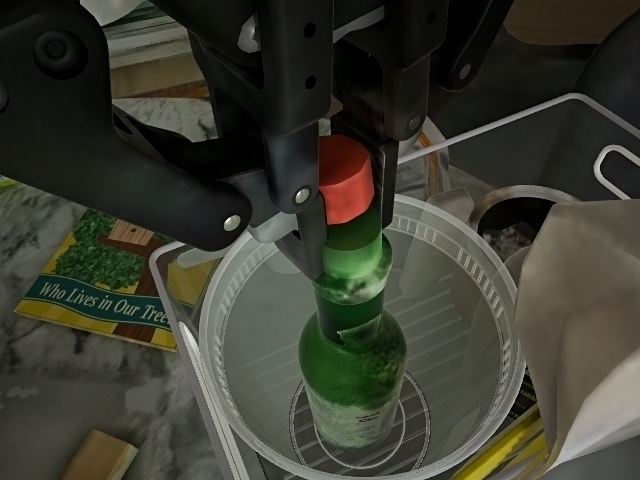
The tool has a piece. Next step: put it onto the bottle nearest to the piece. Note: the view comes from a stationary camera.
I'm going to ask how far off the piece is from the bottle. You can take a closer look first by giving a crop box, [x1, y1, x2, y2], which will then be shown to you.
[260, 140, 420, 300]
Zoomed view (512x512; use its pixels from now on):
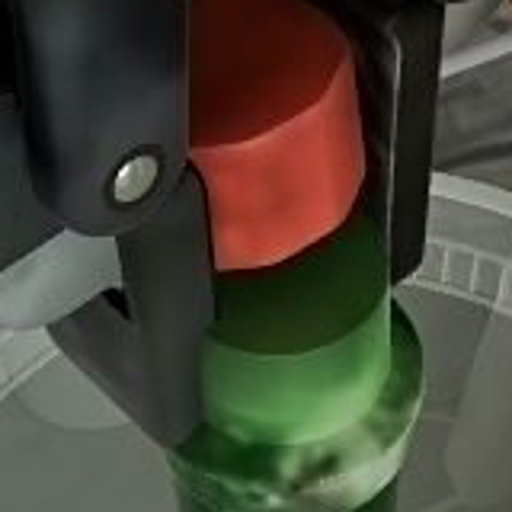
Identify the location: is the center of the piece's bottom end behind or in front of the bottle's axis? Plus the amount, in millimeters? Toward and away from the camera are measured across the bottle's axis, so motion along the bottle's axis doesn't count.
Behind, 8 mm
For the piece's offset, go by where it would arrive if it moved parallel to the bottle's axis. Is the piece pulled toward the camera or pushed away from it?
pushed
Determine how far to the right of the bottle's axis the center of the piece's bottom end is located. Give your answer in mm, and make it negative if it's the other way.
-3
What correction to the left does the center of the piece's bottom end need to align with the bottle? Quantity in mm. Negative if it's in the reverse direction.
-3
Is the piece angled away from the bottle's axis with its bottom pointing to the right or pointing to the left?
Right
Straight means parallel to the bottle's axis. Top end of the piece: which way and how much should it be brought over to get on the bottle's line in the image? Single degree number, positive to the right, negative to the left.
5.2°
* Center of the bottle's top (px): (276, 265)
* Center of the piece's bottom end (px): (236, 183)
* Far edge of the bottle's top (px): (271, 181)
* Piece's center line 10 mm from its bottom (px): (220, 98)
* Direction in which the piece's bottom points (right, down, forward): [0.16, 0.68, 0.72]
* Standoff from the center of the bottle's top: 2 mm
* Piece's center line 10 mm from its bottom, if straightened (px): (230, 105)
